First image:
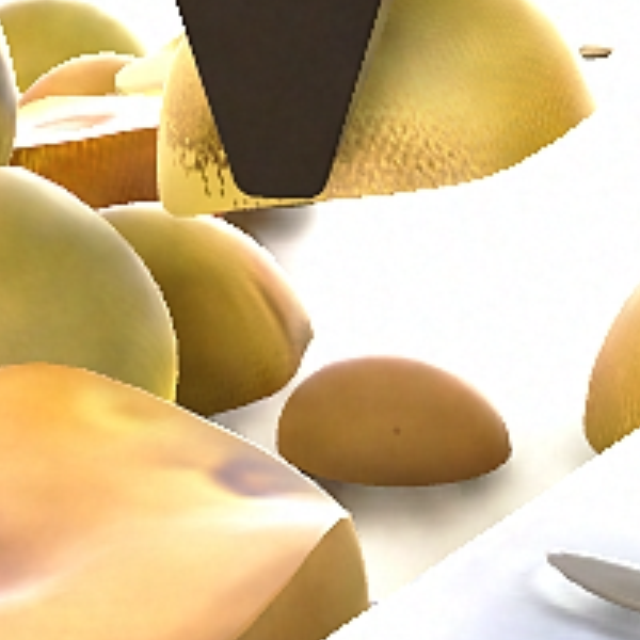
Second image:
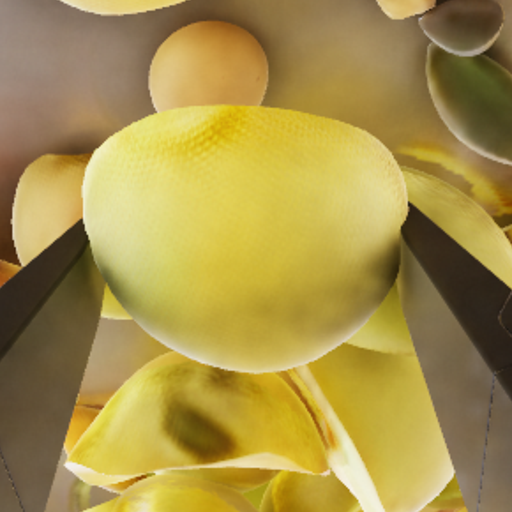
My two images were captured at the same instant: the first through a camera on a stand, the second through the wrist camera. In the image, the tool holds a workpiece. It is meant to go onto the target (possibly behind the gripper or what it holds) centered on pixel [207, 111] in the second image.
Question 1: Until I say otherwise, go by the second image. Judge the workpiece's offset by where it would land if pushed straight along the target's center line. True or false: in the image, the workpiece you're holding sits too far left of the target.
False
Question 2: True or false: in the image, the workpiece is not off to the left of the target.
True
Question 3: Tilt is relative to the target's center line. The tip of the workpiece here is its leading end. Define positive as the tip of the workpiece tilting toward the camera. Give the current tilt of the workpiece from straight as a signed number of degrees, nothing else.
7
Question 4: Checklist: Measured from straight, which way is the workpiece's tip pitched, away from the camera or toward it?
The tip is pitched 7° toward the camera.
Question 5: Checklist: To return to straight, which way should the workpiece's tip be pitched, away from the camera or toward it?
The tip should be pitched 7° away from the camera.
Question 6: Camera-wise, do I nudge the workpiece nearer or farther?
farther
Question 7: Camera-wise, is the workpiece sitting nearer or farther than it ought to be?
nearer
